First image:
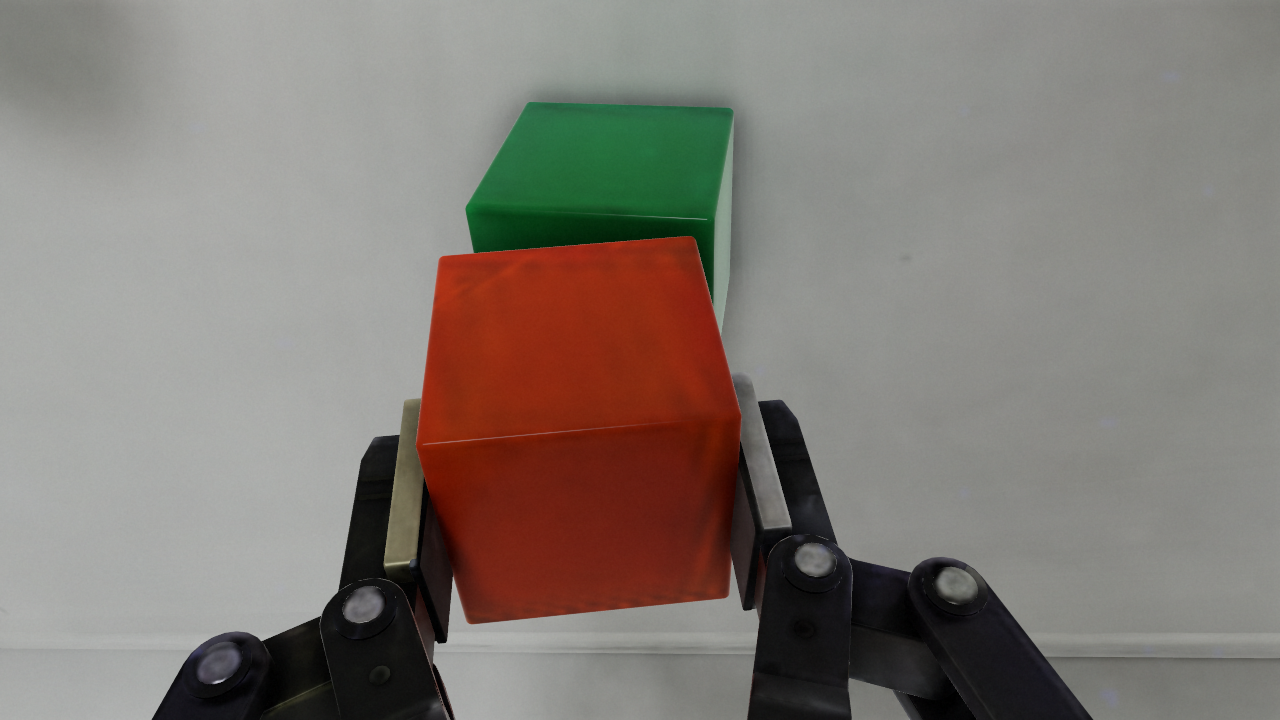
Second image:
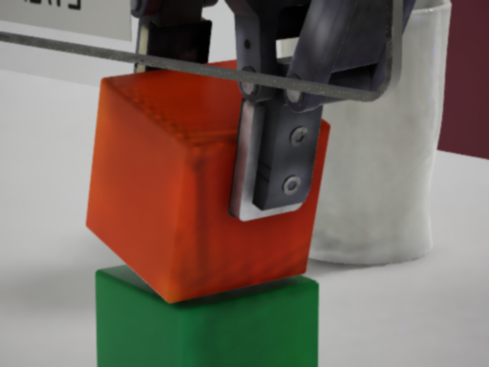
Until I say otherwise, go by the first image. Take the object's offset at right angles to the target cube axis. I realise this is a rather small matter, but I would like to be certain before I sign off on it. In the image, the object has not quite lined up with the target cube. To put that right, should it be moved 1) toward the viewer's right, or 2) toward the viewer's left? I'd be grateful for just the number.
1

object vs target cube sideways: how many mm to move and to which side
1.6 mm, right

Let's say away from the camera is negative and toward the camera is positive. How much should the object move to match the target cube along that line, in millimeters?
+3.0 mm

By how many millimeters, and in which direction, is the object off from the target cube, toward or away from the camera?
3.0 mm away from the camera

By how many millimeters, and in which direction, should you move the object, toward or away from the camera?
3.0 mm toward the camera

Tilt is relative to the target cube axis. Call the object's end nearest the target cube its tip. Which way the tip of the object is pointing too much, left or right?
It points too much to the left.
